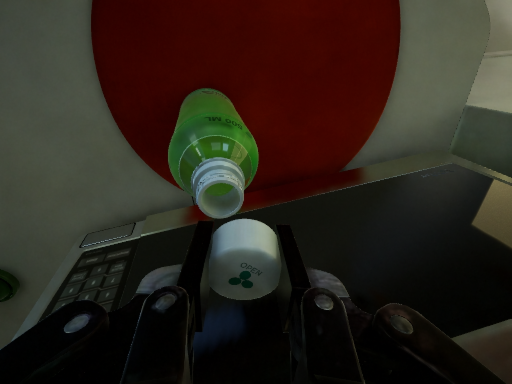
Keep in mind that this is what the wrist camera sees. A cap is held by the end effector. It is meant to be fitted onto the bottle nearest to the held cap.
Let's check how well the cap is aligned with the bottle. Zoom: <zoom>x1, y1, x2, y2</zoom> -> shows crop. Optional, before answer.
<zoom>160, 120, 340, 300</zoom>
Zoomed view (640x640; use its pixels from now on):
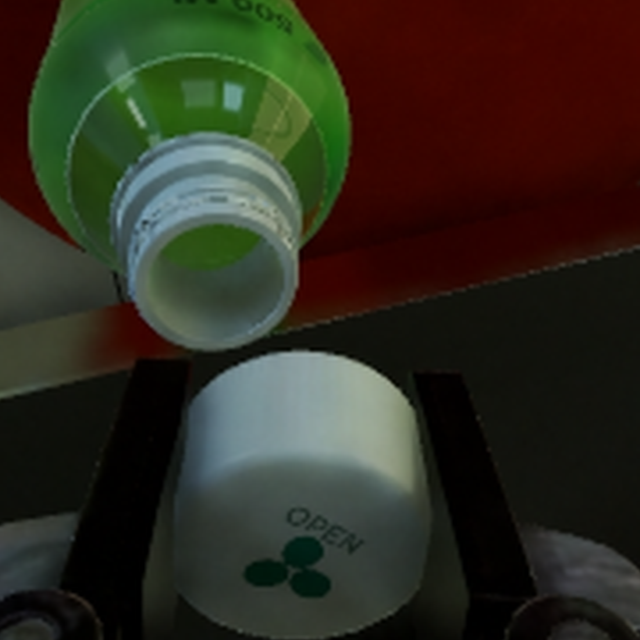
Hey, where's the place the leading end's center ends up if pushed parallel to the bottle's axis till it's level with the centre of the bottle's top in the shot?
[267, 304]
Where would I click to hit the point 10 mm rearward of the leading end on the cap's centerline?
[299, 504]
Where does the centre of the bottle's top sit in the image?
[217, 285]
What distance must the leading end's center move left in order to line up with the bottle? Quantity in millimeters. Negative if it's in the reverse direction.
+6.9
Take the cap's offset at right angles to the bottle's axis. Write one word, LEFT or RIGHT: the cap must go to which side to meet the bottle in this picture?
LEFT
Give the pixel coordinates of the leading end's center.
[300, 444]
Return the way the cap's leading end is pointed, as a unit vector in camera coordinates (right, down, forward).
[-0.03, -0.50, 0.87]
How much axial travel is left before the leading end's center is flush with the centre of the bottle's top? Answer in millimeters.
31.8 mm
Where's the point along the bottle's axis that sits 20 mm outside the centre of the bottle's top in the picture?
[229, 364]
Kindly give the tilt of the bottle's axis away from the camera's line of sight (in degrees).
32
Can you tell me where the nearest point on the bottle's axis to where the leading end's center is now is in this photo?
[238, 424]
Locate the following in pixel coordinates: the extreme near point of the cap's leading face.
[284, 346]
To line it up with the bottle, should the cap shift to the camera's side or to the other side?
the camera's side
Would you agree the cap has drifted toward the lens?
No
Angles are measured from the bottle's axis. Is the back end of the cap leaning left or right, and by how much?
Left, 10°
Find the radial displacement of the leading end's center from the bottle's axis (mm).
8.7
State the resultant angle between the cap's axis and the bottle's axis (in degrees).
10
